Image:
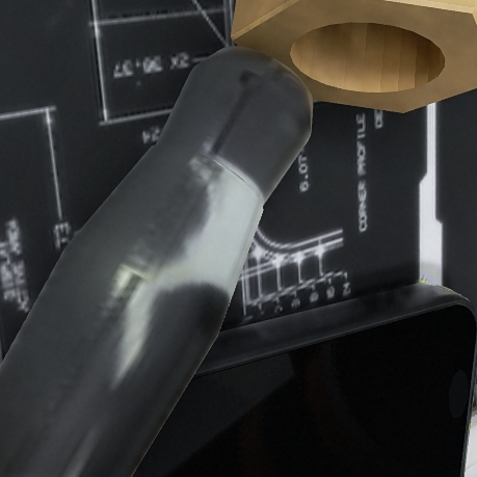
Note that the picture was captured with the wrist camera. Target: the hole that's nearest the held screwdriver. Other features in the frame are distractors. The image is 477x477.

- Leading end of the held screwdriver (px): (263, 82)
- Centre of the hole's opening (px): (366, 60)
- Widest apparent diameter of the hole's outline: 155 px
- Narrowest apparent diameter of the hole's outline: 70 px
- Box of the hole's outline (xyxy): [290, 22, 445, 92]
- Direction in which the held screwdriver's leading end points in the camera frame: [0.45, -0.80, 0.39]
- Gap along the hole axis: 2.8 mm
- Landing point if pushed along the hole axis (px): (265, 64)
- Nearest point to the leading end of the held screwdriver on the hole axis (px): (364, 79)

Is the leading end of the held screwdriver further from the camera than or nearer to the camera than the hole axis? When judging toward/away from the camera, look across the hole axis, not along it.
Further

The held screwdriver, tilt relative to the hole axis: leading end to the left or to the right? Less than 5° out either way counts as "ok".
Right

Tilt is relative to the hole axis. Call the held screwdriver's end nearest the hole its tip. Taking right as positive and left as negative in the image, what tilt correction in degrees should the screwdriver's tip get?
-19.0°

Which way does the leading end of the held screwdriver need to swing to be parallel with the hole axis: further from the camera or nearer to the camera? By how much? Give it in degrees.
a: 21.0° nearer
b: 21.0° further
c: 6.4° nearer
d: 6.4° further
c

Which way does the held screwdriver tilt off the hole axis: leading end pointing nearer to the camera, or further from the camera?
Further
